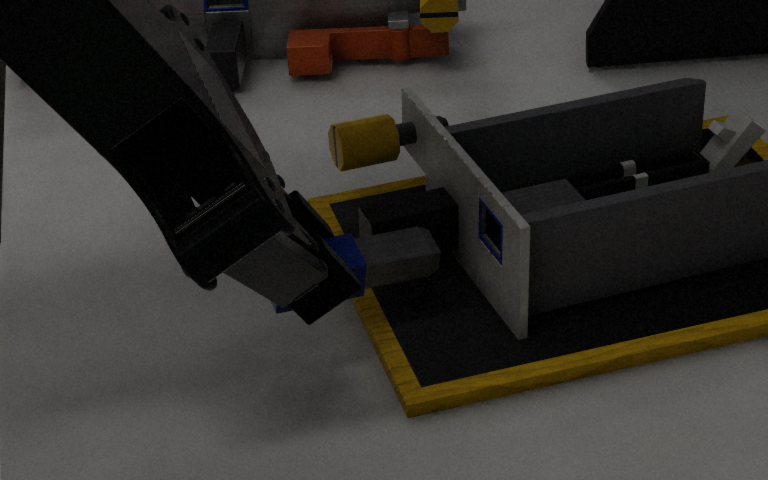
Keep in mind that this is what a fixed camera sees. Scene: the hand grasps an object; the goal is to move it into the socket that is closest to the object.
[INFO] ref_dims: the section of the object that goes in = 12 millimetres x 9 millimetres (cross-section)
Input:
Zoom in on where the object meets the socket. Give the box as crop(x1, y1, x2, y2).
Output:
crop(310, 140, 520, 350)
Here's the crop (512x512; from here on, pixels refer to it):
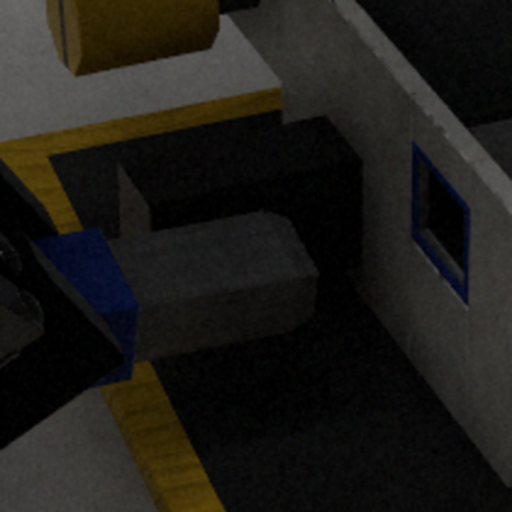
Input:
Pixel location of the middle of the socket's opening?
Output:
[438, 222]
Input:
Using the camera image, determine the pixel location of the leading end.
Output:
[300, 266]
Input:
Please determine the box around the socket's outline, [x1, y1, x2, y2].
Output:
[415, 157, 462, 288]
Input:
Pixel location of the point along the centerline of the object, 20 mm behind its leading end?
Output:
[140, 298]
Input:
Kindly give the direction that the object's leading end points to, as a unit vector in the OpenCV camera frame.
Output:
[0.93, -0.18, 0.31]
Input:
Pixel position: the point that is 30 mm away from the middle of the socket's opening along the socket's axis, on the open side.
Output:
[201, 276]
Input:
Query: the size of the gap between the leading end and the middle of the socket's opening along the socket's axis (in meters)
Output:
0.0175 m
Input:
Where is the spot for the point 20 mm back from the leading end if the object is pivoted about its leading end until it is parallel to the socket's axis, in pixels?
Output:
[140, 302]
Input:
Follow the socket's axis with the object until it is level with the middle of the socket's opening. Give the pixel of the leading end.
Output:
[438, 235]
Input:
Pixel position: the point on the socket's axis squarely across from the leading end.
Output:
[301, 253]
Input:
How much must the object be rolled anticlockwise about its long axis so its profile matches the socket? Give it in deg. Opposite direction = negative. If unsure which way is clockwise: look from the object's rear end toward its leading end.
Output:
12
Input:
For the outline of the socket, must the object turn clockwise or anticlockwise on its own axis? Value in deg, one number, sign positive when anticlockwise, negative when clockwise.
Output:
12
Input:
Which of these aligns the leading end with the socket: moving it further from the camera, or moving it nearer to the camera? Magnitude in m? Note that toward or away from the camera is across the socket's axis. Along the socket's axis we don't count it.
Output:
Nearer, 0.0011 m
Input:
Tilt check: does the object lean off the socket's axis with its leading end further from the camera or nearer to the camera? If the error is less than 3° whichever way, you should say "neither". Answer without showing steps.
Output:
neither
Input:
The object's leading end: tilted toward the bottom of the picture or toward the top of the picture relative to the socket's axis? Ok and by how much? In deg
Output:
Down, 1°
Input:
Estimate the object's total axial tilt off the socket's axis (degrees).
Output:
2°
